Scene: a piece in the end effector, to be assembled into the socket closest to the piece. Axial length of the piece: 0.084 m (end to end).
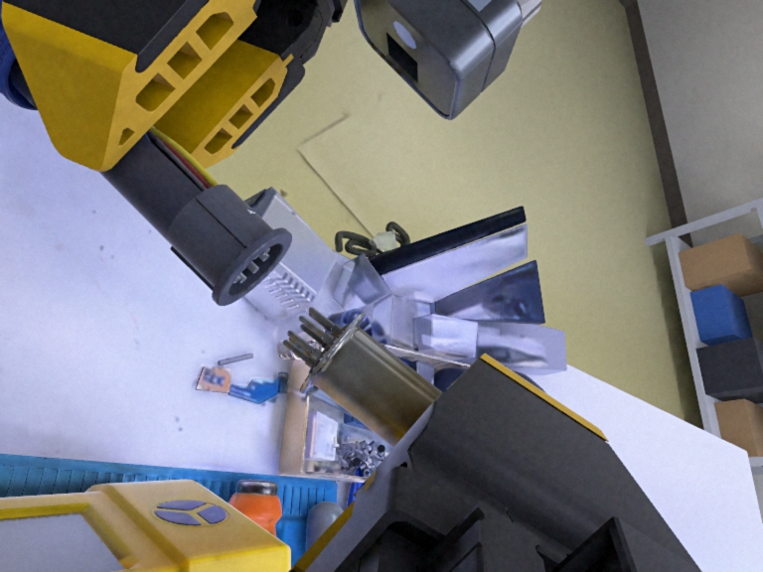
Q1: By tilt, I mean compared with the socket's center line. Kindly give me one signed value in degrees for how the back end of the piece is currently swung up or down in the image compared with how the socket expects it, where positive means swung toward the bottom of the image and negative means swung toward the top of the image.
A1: -6.3°

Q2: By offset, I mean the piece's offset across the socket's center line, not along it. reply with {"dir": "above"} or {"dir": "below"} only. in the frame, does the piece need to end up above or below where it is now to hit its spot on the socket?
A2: {"dir": "above"}
